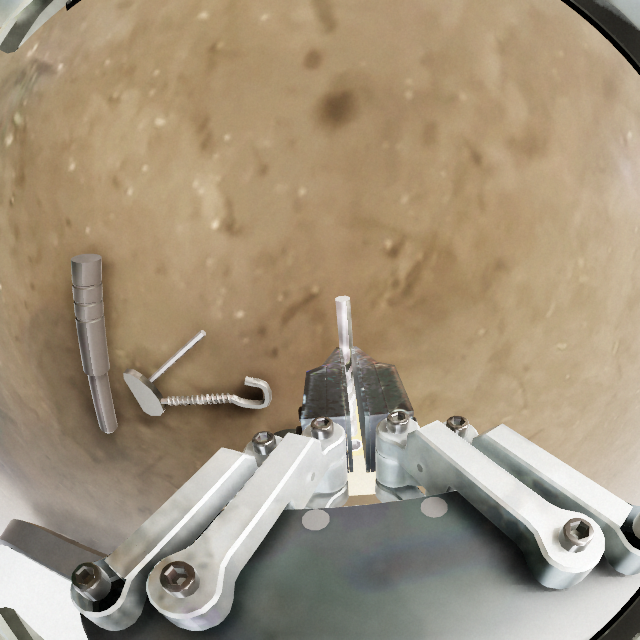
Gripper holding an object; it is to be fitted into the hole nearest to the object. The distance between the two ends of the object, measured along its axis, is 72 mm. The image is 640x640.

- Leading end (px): [351, 432]
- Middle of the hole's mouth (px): [354, 445]
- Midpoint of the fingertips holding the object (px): [346, 351]
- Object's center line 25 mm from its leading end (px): [349, 394]
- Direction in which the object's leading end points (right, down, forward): [0.10, 0.89, 0.44]
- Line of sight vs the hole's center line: 44°
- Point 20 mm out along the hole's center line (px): [348, 417]
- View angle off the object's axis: 44°
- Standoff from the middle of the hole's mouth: 11.1 mm
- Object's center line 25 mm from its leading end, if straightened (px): [343, 394]
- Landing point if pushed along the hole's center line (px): [355, 447]
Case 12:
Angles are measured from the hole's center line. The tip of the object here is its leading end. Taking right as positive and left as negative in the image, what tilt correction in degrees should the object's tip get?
6°
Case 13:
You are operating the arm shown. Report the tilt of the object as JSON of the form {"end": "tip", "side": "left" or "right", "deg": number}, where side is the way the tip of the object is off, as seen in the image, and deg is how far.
{"end": "tip", "side": "left", "deg": 6}
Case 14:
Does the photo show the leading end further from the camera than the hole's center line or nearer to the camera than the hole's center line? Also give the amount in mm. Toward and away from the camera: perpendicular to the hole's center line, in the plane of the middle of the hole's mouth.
Nearer, 1.9 mm
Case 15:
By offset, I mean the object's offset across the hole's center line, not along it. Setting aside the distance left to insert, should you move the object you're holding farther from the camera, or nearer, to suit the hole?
Farther
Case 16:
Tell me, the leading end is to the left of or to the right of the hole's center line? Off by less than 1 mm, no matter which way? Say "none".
none
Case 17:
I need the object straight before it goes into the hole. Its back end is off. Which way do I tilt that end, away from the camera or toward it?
Away from the camera.
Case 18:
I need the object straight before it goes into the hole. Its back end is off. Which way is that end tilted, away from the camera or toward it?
Toward the camera.
